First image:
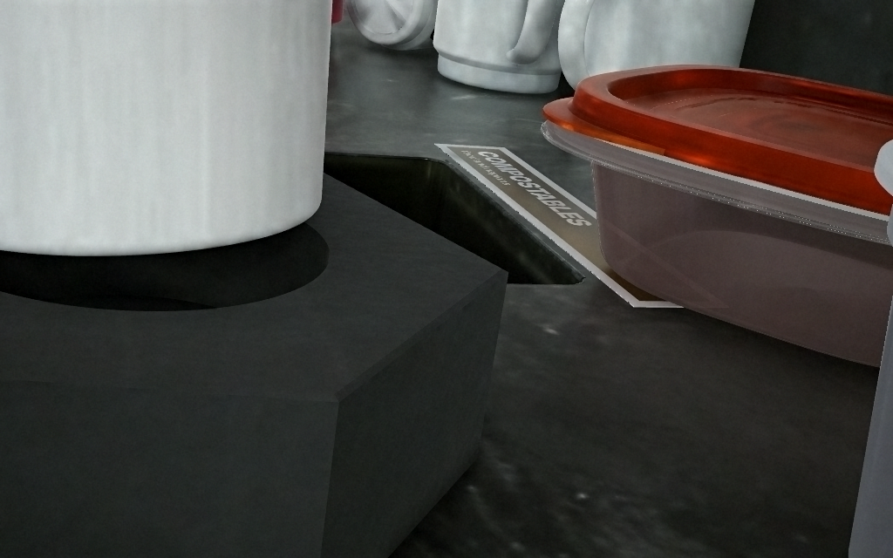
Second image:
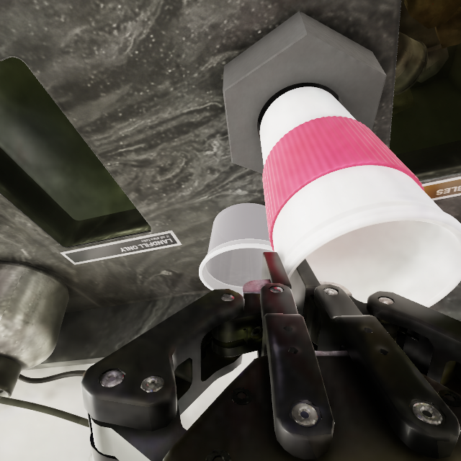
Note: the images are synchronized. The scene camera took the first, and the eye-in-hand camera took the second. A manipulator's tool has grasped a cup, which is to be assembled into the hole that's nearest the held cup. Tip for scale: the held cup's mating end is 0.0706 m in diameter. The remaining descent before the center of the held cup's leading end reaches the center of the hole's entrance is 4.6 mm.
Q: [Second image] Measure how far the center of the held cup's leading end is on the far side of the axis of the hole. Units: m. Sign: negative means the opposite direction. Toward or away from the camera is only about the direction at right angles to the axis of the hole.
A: -0.0003

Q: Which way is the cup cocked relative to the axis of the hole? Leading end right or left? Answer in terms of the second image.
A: Left

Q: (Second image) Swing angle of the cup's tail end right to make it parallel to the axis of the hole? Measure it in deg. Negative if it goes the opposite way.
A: -6

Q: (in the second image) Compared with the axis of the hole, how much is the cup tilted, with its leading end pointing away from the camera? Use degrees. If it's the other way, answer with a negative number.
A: 5
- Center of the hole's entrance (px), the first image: (133, 235)
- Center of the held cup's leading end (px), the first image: (133, 211)
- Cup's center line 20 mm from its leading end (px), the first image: (126, 99)
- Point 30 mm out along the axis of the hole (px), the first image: (141, 71)
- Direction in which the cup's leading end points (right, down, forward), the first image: [-0.02, 0.96, 0.27]
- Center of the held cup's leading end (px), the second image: (300, 127)
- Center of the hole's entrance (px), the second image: (300, 124)
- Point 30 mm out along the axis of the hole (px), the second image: (305, 146)
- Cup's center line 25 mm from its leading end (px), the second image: (307, 142)
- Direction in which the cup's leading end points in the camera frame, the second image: [-0.06, -0.69, 0.72]
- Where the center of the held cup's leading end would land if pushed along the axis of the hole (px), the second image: (299, 124)
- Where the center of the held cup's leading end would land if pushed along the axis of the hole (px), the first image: (131, 235)
